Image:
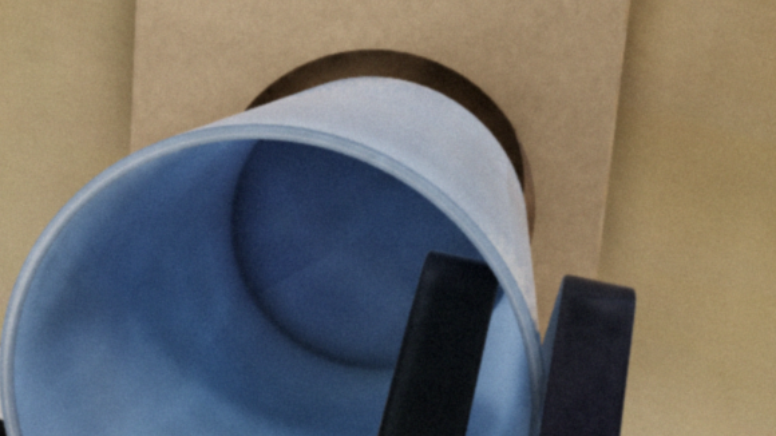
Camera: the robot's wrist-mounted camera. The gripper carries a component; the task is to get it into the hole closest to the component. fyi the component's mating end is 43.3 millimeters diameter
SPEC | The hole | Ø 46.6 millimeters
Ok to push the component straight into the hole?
Not yet. Tilt the component's rear end 8° right, pivoting on its leading end. Then push it straight in.
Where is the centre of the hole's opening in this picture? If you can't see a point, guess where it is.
(374, 210)
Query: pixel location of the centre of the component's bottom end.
(375, 226)
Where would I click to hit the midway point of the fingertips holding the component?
(520, 305)
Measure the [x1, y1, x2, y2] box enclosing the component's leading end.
[226, 75, 527, 371]
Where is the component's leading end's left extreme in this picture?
(226, 223)
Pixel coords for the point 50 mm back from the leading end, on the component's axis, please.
(301, 343)
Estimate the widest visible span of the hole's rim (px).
324 px
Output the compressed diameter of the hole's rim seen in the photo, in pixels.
312 px
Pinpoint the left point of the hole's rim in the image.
(211, 212)
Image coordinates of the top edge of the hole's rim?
(372, 48)
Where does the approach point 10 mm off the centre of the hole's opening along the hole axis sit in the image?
(373, 227)
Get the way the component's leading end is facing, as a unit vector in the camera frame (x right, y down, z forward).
[0.09, -0.20, 0.98]
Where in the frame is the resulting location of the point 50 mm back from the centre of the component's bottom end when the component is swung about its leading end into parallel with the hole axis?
(367, 352)
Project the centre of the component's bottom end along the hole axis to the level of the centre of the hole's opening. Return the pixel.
(376, 211)
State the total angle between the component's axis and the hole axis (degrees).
8°
